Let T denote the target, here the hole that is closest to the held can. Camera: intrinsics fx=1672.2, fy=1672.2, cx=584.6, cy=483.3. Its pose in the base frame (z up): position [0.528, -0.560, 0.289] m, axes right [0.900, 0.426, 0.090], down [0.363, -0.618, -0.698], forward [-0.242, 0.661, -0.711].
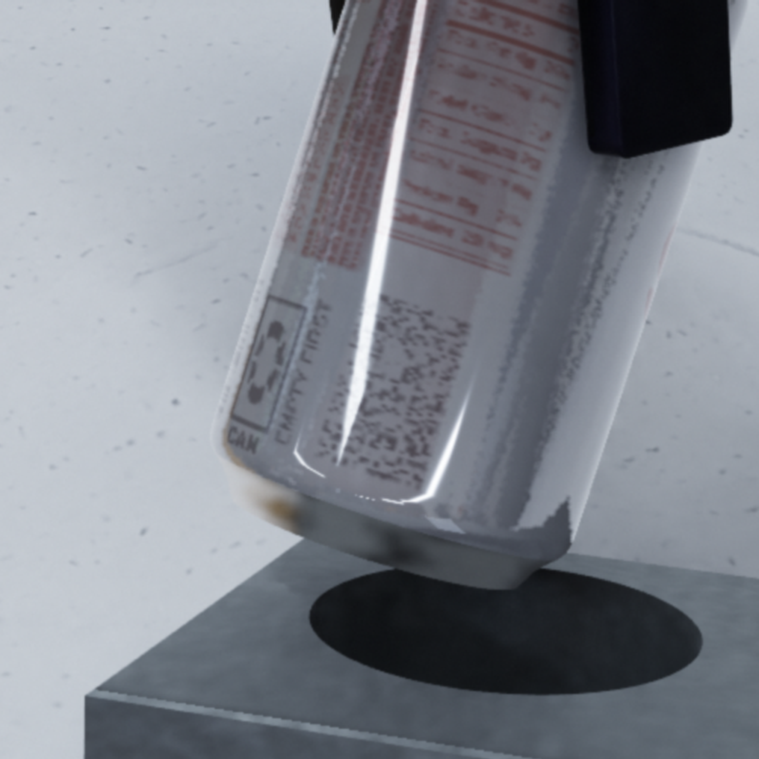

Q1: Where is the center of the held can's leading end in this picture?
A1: (375, 542)

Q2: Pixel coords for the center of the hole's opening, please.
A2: (507, 622)

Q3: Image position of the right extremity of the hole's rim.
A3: (701, 633)

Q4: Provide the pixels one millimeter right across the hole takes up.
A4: 6.7

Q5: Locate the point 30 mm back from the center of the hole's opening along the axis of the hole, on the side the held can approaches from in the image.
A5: (522, 426)

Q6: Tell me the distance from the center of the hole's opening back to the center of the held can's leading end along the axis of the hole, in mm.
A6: 7.5

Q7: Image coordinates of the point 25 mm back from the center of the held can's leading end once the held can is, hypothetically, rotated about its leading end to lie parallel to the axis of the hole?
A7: (384, 384)

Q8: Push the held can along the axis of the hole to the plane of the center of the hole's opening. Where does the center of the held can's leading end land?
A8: (373, 589)

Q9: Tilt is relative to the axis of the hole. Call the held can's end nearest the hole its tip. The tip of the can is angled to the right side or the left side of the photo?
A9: It is angled to the left side.

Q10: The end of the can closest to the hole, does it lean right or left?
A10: It leans left.

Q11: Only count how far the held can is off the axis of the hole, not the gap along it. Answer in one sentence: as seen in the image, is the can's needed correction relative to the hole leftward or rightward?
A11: Its needed correction is rightward.

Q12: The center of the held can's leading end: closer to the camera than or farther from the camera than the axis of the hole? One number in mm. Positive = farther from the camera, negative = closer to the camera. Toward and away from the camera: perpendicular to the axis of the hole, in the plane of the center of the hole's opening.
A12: 11.9

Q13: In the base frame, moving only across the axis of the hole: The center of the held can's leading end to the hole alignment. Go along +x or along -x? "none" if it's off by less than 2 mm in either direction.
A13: +x

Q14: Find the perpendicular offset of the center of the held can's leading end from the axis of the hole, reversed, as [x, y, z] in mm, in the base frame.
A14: [23.1, 0.0, 5.9]

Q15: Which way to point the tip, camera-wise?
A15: Away from the camera.

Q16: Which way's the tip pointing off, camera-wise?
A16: Toward the camera.

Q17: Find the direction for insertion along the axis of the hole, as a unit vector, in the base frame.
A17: [0.22, -0.47, -0.85]

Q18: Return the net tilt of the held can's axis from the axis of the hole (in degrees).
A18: 17
